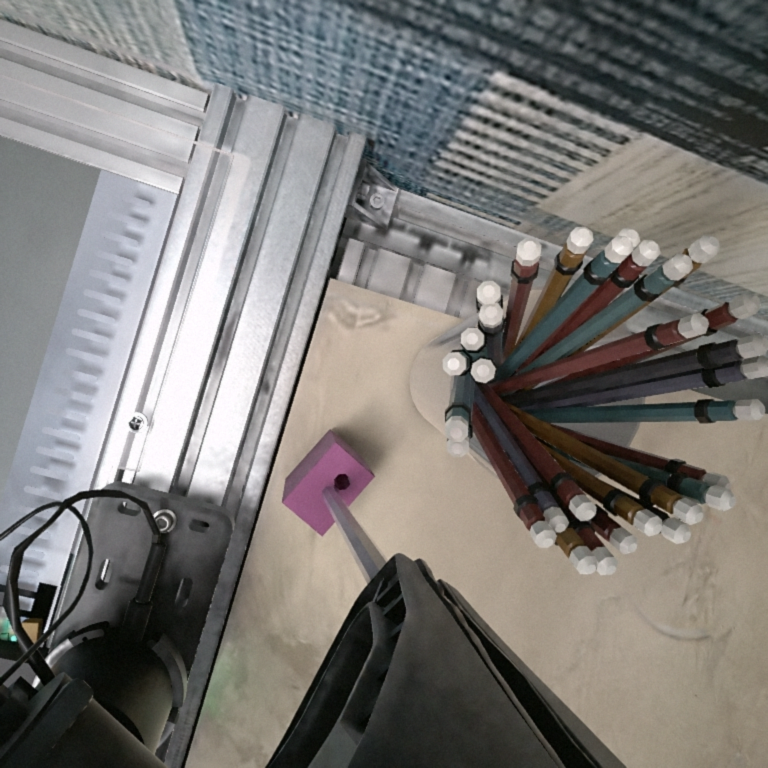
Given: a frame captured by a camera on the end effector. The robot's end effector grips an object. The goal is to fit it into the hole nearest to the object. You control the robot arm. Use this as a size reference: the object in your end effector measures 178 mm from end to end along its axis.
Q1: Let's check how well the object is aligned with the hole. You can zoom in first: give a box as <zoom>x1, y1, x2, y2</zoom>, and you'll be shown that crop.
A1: <zoom>280, 430, 380, 530</zoom>
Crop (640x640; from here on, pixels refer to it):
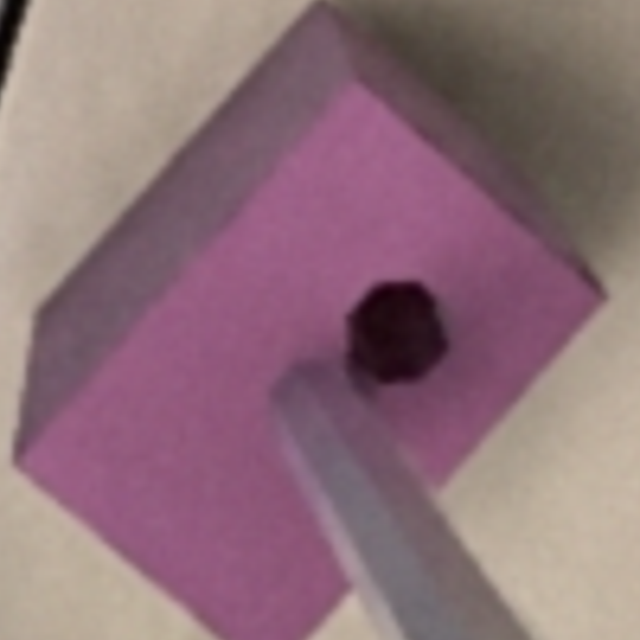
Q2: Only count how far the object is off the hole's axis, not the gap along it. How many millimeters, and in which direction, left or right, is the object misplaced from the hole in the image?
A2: 6.6 mm, left
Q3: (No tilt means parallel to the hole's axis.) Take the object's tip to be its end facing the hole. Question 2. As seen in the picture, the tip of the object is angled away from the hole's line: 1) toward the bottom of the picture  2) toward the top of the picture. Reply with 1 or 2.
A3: 1
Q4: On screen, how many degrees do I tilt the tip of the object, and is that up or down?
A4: 5°, up
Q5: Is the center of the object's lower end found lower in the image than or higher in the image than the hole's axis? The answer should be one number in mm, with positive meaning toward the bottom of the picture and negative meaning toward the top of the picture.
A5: 4.6
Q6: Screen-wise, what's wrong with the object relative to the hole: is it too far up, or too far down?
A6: It's too far down on the screen.
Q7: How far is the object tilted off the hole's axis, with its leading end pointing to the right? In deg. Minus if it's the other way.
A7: -2
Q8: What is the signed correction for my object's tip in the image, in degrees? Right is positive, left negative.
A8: 2°
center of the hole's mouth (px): (398, 332)
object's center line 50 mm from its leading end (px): (385, 520)
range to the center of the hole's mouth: 27.3 cm
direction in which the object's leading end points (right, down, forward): [-0.19, 0.05, 0.98]
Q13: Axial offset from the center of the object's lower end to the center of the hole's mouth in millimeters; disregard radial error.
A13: Hard to tell when looking along the axis: probably 0 to 11 mm. A look from the side would help.
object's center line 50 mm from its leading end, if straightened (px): (351, 590)
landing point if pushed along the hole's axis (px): (311, 394)
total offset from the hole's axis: 8.0 mm
